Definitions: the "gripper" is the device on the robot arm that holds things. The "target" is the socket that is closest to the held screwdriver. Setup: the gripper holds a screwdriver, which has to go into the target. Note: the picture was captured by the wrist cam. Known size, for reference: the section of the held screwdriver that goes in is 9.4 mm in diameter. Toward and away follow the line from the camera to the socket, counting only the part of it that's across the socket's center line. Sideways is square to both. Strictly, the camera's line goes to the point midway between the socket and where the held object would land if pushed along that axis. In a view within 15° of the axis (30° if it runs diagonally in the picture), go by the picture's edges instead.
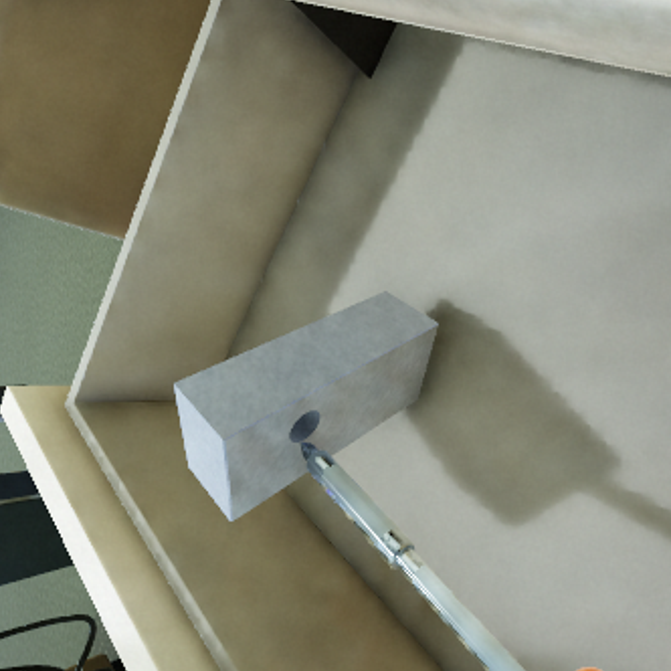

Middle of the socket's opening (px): [305, 426]
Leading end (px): [301, 442]
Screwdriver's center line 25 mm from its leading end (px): [338, 484]
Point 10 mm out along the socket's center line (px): [322, 443]
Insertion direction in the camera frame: [-0.66, -0.52, 0.55]
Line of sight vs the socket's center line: 60 deg
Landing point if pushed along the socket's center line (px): [296, 438]
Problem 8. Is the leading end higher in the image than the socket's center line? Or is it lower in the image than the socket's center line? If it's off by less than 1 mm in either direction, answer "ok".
Lower
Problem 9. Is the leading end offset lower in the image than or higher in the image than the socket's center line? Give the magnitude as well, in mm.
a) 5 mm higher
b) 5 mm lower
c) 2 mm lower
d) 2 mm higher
b
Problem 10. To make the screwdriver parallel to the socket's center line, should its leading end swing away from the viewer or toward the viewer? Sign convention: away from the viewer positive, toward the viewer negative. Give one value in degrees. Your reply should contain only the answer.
-12
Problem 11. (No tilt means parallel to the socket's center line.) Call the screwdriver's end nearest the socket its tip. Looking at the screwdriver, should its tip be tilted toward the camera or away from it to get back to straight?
toward
